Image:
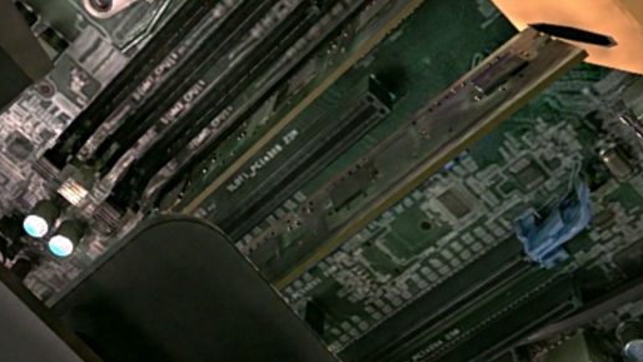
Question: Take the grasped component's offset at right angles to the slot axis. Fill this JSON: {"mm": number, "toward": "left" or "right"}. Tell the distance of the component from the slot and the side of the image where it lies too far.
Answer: {"mm": 0.8, "toward": "left"}

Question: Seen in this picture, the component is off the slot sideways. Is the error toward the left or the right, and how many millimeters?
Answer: Toward the left, 0.8 mm

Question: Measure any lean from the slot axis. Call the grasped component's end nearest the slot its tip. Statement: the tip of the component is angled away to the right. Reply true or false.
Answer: true

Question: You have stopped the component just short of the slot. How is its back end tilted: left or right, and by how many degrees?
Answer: Left, 8°

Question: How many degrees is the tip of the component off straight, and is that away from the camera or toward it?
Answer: 3°, toward the camera

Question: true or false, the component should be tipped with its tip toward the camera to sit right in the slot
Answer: false

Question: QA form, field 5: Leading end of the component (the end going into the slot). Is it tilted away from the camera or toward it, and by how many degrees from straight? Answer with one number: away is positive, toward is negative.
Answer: -3°
